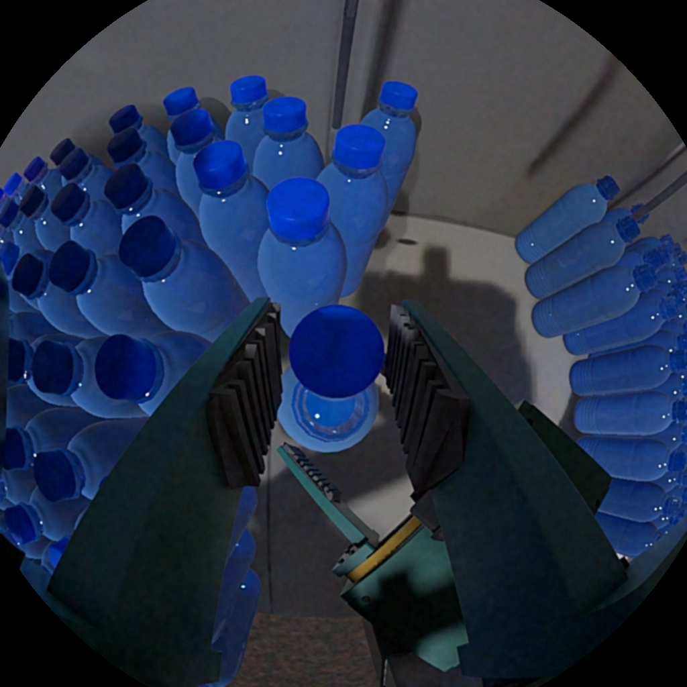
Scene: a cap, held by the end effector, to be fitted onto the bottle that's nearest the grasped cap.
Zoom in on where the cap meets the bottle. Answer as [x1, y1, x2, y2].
[200, 270, 450, 520]
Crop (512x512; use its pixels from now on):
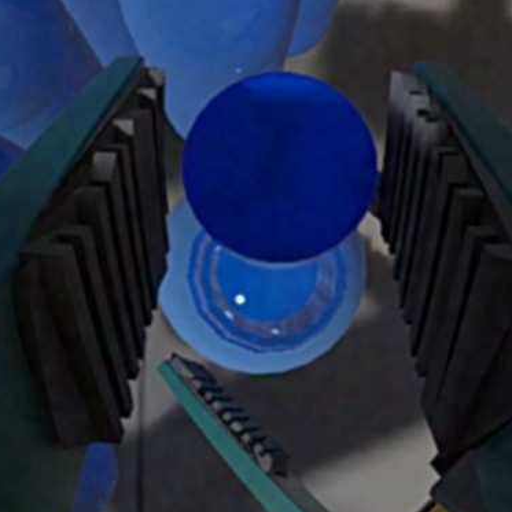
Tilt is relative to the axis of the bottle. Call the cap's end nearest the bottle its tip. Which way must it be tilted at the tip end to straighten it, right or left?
left
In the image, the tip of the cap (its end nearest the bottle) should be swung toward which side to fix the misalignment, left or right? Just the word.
left
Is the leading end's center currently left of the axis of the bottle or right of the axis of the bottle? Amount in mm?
right, 0.7 mm
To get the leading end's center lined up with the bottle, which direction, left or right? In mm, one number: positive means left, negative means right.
+0.7
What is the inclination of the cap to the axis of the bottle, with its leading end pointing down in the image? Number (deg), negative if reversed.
+3
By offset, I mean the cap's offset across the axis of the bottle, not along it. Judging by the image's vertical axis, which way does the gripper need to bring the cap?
Down
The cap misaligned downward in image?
No
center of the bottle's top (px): (274, 274)
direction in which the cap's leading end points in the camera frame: [-0.03, 0.23, 0.97]
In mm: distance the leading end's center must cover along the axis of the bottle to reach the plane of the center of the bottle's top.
Unclear from nearly end-on: about 0 to 4 mm. A side view would help.
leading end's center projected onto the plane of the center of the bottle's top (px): (278, 181)
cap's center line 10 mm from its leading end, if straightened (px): (284, 170)
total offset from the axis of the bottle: 15.5 mm
